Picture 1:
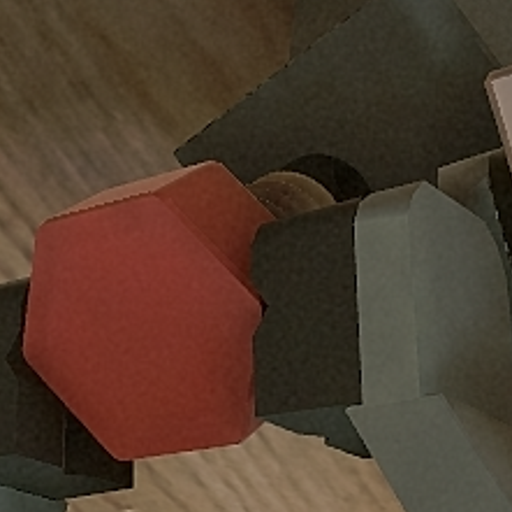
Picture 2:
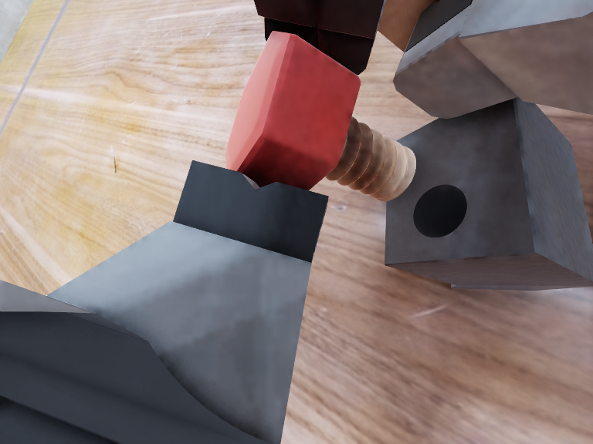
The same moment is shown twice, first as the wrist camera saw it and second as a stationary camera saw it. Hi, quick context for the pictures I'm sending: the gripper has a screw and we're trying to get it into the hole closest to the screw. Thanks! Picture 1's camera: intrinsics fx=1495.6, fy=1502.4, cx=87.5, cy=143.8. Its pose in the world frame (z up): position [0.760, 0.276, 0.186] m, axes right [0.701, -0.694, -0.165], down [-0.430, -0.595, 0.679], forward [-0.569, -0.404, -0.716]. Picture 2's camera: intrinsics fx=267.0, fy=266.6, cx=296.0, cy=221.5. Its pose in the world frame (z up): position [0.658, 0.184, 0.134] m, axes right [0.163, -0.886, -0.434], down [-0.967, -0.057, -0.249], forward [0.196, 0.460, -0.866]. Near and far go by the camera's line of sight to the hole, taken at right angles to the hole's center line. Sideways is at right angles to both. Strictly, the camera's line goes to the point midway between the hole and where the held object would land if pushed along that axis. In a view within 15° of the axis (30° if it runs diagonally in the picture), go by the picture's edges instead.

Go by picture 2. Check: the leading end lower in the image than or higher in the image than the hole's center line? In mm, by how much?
Higher, 3 mm
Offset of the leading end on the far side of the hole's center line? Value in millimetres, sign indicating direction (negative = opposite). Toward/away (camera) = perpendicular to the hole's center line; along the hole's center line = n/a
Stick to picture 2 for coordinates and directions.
3
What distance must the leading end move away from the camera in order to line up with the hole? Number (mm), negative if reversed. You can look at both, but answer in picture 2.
-3
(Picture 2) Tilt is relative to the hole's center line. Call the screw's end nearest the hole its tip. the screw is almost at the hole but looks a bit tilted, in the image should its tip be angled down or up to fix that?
its tip should be angled down.
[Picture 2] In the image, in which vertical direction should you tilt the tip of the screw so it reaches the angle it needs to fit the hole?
Down
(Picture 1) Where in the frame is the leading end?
[294, 226]
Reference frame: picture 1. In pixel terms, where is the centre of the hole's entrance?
[322, 210]
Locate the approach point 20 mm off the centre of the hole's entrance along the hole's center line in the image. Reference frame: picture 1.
[250, 262]
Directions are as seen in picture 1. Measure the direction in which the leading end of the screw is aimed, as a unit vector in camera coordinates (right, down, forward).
[0.52, -0.23, 0.82]
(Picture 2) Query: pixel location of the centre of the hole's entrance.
[437, 210]
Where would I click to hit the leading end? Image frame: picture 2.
[394, 175]
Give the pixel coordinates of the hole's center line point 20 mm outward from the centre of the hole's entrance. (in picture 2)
[378, 182]
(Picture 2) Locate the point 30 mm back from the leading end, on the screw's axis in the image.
[269, 116]
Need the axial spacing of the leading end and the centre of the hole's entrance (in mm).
15 mm
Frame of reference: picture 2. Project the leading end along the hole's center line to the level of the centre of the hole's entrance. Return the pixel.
[435, 196]
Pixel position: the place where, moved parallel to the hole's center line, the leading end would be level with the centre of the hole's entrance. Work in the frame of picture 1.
[344, 189]
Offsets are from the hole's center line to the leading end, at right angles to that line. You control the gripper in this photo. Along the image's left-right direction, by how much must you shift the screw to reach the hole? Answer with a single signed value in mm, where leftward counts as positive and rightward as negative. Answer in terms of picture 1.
+3 mm
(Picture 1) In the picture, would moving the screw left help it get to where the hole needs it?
Yes
